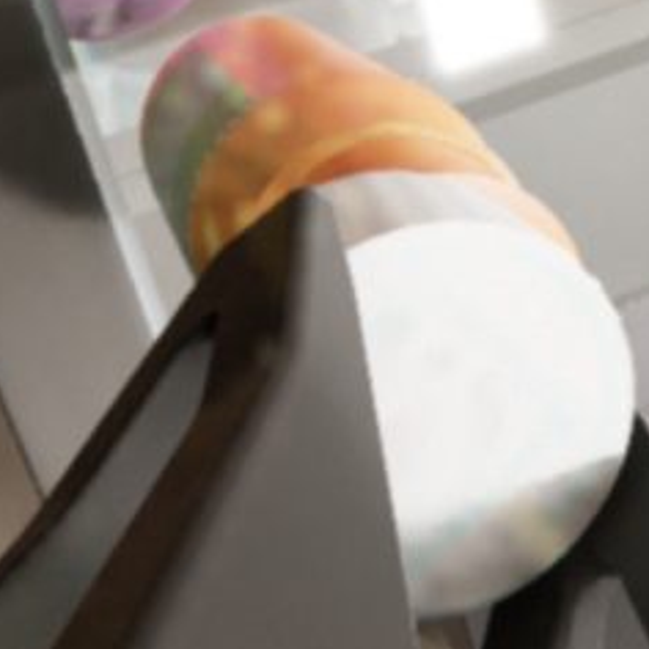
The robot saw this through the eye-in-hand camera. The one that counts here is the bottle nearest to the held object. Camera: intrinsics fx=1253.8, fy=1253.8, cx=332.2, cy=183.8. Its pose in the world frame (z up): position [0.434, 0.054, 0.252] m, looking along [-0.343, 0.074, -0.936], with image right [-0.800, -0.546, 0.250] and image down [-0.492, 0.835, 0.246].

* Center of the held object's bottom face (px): [376, 354]
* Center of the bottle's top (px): [440, 328]
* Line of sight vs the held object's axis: 28.3°
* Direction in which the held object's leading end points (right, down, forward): [-0.26, -0.25, 0.93]
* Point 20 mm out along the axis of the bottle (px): [502, 394]
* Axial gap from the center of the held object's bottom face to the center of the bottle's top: 13.4 mm
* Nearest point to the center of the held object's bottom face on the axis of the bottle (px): [480, 370]
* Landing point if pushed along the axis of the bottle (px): [344, 312]

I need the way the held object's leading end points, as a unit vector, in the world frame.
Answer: [0.01, 0.01, -1.00]

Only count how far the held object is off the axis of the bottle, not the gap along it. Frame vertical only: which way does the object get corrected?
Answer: Toward the bottom

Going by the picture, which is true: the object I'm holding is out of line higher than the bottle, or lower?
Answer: higher

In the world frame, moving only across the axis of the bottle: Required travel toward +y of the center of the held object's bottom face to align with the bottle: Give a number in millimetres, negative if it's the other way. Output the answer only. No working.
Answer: -4.2

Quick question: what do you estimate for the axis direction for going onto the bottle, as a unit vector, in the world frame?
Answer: [0.00, 0.00, -1.00]

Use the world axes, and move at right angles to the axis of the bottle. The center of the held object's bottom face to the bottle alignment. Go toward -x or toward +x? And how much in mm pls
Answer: 11.7 mm -x

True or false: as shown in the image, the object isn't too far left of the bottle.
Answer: False

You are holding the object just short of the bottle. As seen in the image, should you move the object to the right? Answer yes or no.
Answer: Yes
